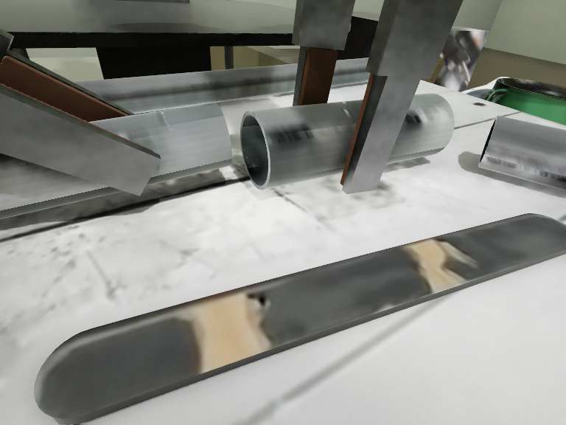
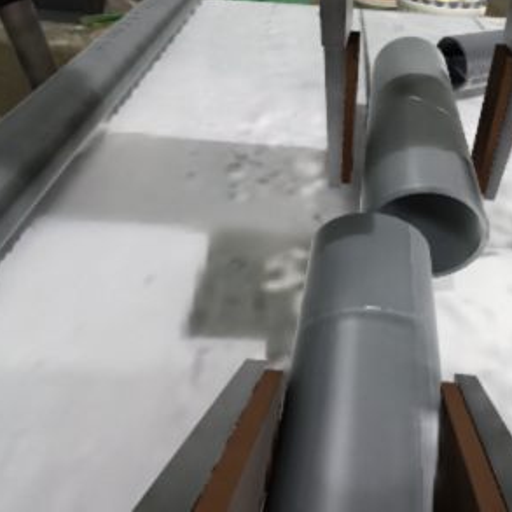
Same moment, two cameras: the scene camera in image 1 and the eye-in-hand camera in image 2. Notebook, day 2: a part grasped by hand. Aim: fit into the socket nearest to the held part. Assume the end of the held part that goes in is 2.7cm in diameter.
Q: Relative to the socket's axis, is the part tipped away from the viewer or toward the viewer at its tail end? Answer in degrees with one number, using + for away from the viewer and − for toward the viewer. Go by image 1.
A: 2.0
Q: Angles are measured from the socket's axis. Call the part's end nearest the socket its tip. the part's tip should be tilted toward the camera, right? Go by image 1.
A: no
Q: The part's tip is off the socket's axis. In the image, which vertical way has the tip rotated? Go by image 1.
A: Up
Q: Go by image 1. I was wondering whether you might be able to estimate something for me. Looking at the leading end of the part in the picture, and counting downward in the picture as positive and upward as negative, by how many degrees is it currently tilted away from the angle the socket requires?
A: -2.3°
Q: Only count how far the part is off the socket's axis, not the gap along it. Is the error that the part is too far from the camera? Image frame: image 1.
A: Yes
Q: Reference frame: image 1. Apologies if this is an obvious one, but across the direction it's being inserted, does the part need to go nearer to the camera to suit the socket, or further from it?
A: nearer
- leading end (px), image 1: x=221, y=135
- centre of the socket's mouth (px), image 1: x=254, y=151
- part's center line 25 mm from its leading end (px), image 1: x=161, y=146
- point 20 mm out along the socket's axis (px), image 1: x=208, y=159
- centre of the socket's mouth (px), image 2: x=422, y=235
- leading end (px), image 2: x=370, y=253
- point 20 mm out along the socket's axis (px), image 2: x=428, y=304
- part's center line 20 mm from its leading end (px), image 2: x=364, y=338
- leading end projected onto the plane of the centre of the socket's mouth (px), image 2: x=372, y=222
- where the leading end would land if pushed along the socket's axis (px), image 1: x=243, y=132
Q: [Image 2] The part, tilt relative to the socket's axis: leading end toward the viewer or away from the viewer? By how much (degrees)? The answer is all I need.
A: 2.8° toward
